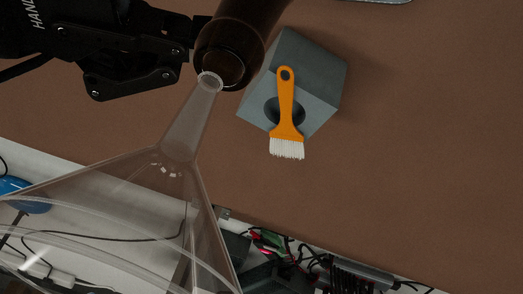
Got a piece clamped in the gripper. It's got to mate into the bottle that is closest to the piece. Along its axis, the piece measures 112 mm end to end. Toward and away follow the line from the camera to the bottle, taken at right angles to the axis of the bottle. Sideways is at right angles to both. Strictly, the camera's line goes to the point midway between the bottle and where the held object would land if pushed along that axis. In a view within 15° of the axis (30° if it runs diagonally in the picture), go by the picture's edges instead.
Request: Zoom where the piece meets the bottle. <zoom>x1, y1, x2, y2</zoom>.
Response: <zoom>160, 20, 300, 160</zoom>
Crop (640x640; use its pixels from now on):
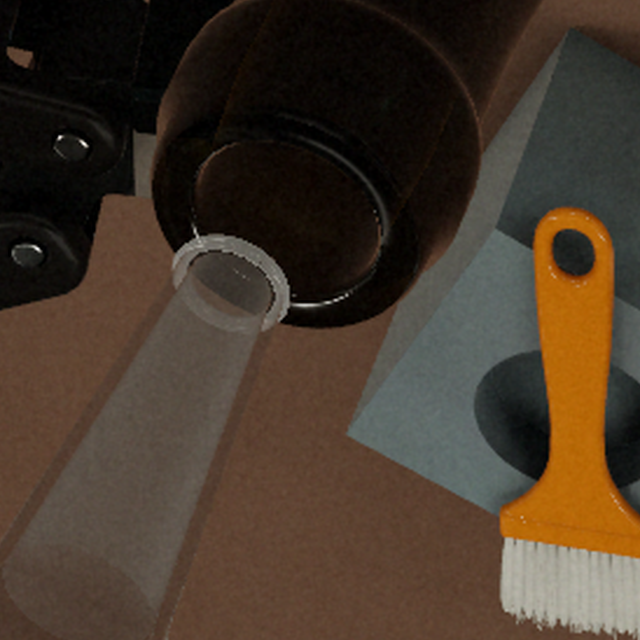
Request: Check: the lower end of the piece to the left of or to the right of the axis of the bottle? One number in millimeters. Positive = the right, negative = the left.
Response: -2.2
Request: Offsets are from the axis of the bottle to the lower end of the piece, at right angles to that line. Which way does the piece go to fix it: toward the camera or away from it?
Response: Toward the camera, 4.4 mm.
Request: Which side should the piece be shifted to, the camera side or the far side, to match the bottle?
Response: The camera side, 4.4 mm.
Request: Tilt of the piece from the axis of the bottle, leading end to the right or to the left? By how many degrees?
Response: 1° right
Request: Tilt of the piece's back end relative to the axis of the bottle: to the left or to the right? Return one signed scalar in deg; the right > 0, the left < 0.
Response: -1
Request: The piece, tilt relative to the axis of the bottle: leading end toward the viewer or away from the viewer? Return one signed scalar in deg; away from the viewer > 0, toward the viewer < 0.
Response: 0
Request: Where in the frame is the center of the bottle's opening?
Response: (283, 225)
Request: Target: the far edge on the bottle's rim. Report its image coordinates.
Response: (253, 287)
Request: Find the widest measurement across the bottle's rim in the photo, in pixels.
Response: 203
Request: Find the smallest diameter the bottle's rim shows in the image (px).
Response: 142
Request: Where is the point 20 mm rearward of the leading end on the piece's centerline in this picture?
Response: (165, 417)
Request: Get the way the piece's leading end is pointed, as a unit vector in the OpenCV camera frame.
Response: [0.26, -0.74, 0.62]
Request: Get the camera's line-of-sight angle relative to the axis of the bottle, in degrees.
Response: 45
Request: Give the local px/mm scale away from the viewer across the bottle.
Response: 7.1
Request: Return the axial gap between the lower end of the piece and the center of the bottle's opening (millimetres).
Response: 5.5
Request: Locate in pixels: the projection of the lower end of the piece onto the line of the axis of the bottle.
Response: (266, 261)
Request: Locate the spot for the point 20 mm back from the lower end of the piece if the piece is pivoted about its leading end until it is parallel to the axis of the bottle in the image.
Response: (166, 419)
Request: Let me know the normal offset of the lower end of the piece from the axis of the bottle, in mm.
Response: 4.9
